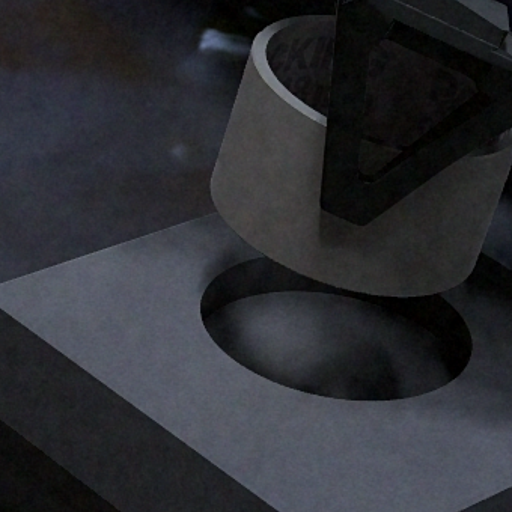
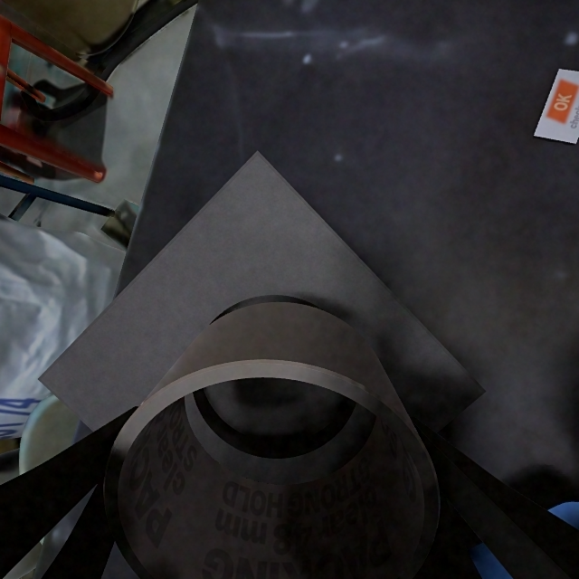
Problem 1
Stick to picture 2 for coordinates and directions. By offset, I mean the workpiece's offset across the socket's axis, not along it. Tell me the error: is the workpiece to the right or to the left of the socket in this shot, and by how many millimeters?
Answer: To the right, 4.3 millimeters

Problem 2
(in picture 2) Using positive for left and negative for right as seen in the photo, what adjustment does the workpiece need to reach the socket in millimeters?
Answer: +4.3 mm

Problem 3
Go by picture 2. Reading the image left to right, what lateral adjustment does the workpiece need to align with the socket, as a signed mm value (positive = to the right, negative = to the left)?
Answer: -4.3 mm

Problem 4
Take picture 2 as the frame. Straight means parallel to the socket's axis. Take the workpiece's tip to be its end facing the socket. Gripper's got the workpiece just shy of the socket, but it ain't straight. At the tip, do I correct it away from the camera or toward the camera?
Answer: Away

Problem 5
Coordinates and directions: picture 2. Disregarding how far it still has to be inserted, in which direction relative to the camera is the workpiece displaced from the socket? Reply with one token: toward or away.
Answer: toward
